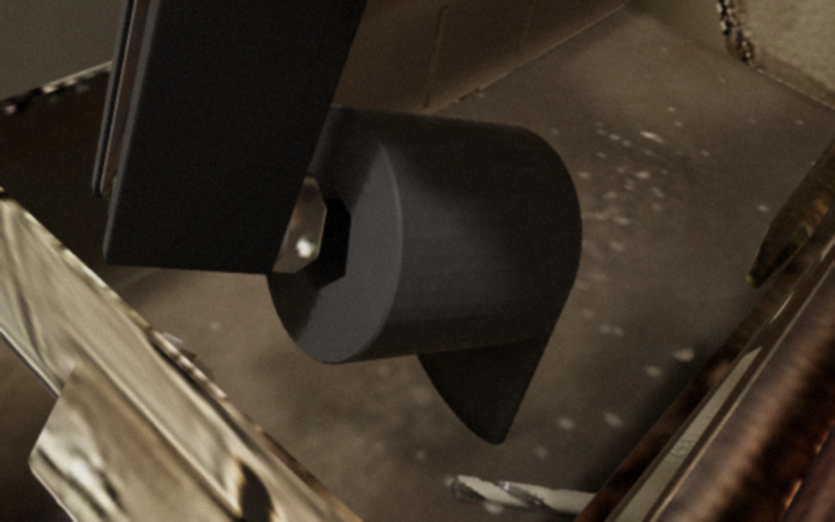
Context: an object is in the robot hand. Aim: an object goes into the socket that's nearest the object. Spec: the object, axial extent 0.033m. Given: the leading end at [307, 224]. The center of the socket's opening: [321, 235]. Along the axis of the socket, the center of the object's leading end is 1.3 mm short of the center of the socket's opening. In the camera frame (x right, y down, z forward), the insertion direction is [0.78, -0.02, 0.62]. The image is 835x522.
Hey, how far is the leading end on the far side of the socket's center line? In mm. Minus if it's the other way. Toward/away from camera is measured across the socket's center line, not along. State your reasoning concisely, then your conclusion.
Leading end at [307, 224], socket at [321, 235]
Gap along the axis ≈ 1.3 mm
Pushed straight in, it lands at [313, 224]
Its miss has a component of 7.5 px away from the camera
Scale that way ≈ 2.9 px/mm
Offset = 7.5 / 2.9 = 2.6 mm
Answer: 2.6
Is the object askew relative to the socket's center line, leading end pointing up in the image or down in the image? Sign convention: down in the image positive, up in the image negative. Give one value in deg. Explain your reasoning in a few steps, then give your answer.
Leading end at [307, 224]
10 mm back along its center line: [254, 217]
If it were straight, that would be at [257, 223]
The difference has a component of 6.3 px up in the image
At about 5.78 px/mm, that's 6.3 / 5.78 = 1.1 mm
Its rear end leans asin(1.1 / 10) = 6° that way, so its leading end points down in the image
Answer: 6
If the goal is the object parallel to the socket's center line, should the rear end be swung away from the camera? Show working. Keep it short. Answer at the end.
Leading end at [307, 224]
10 mm back along its center line: [254, 217]
If it were straight, that would be at [257, 223]
The difference has a component of 3.3 px away from the camera
At about 2.67 px/mm, that's 3.3 / 2.67 = 1.2 mm
Its rear end leans asin(1.2 / 10) = 7° that way, so its leading end points toward the camera
Answer: No
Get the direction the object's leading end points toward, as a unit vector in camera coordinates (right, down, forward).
[0.85, 0.09, 0.52]
